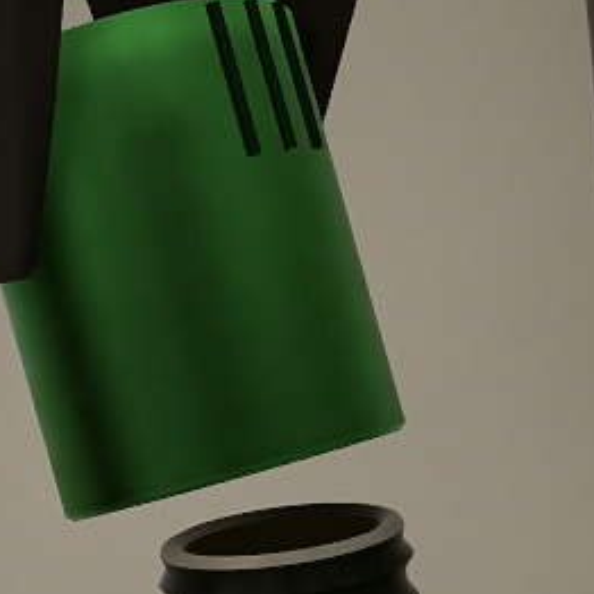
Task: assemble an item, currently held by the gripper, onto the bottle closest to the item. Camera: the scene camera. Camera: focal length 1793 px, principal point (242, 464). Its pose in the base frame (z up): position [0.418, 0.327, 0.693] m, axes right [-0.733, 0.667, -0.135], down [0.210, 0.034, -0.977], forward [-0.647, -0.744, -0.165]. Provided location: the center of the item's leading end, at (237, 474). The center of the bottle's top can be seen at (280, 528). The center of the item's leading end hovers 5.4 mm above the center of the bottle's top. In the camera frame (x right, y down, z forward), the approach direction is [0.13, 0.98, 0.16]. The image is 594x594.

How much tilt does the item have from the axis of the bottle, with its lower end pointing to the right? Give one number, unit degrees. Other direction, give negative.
8

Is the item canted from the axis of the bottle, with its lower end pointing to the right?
Yes

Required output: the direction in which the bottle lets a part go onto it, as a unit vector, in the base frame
[0.00, 0.00, -1.00]

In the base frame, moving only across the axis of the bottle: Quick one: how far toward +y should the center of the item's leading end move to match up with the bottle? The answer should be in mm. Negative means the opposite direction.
5.6

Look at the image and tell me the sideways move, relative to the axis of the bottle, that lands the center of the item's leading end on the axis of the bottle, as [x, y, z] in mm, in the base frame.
[0.0, 5.6, 0.0]

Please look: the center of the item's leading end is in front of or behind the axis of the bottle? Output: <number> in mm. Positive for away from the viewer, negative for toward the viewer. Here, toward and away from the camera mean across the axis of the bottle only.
4.2

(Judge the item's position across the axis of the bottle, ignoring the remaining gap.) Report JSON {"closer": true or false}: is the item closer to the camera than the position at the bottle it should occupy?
{"closer": false}

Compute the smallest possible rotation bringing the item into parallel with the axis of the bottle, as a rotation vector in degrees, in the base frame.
[-12, 0, 0]

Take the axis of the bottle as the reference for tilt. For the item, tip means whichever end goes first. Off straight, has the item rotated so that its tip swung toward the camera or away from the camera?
Toward the camera

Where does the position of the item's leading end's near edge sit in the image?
(231, 480)

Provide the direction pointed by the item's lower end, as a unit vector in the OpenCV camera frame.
[0.27, 0.96, 0.02]

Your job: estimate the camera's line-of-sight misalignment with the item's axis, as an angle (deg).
89

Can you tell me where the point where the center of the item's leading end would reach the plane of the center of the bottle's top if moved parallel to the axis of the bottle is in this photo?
(244, 525)
